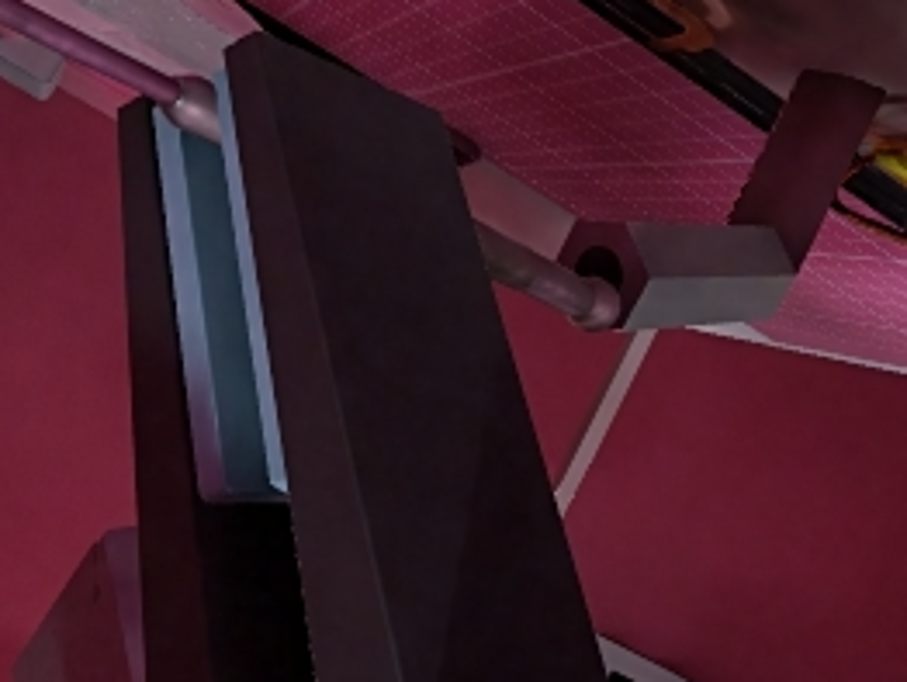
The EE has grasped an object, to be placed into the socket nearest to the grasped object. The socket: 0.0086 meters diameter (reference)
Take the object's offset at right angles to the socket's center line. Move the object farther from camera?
Yes
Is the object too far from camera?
No
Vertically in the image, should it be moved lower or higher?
Higher
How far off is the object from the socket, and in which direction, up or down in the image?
5 mm down
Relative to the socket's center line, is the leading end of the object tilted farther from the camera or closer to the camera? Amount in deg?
7.5° farther
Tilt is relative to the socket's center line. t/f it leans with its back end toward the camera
true
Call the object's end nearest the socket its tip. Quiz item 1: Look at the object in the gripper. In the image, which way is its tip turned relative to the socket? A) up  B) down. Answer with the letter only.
B
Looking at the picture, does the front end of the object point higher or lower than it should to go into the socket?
lower
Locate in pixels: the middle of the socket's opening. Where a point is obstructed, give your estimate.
[598, 274]
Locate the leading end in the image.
[599, 307]
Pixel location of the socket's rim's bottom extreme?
[599, 304]
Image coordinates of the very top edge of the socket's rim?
[596, 245]
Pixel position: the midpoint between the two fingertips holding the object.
[290, 117]
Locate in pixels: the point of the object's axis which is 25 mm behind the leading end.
[507, 261]
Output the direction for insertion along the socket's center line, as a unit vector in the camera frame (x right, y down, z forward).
[0.68, 0.04, 0.73]
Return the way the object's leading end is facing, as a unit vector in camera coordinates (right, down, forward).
[0.57, 0.31, 0.76]
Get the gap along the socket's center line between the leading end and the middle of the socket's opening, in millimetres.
3
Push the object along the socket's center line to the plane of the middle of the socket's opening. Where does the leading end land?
[610, 307]
